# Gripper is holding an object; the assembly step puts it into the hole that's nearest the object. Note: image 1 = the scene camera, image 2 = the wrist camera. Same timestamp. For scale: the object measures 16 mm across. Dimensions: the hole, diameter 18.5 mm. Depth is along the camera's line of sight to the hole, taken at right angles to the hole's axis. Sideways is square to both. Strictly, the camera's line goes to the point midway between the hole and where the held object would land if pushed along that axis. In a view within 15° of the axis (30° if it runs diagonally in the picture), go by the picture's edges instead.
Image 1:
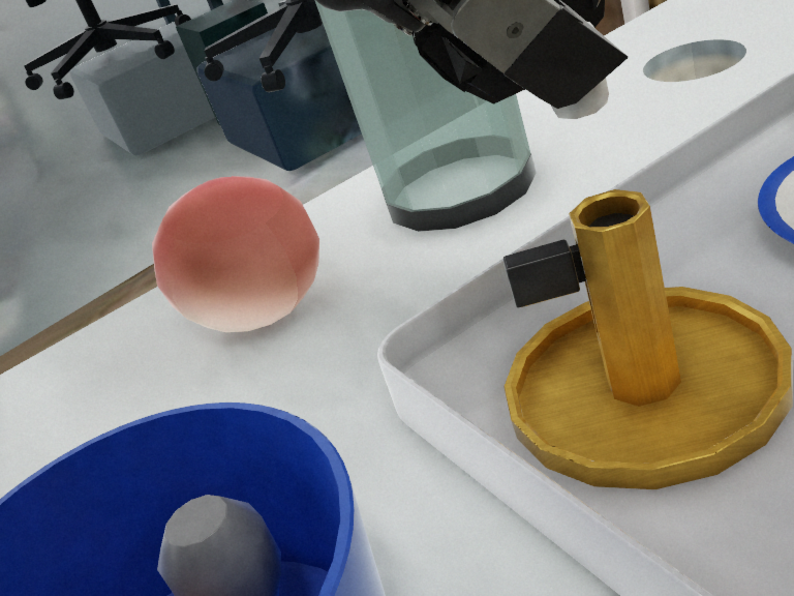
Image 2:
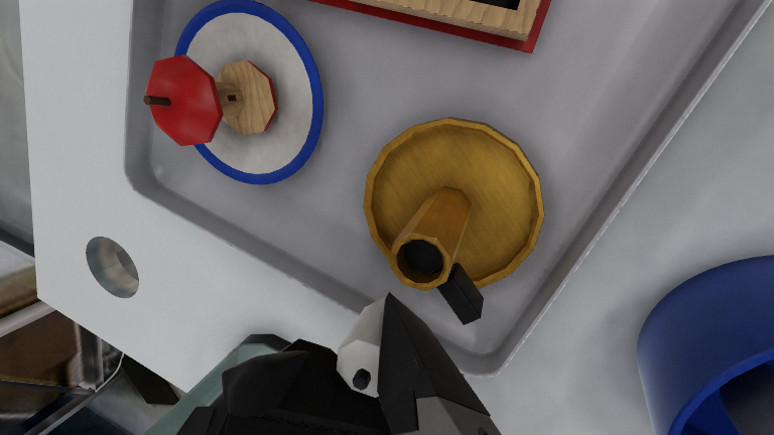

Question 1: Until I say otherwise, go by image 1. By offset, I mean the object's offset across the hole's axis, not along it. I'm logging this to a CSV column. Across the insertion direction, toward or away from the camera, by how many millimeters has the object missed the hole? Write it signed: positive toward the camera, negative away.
-1.2
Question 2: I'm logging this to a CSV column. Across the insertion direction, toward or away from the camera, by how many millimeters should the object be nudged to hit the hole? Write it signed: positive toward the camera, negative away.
1.2
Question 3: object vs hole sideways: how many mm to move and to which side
1.9 mm, right
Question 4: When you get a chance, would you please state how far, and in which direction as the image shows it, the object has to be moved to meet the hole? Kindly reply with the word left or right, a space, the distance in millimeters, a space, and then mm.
right 1.9 mm
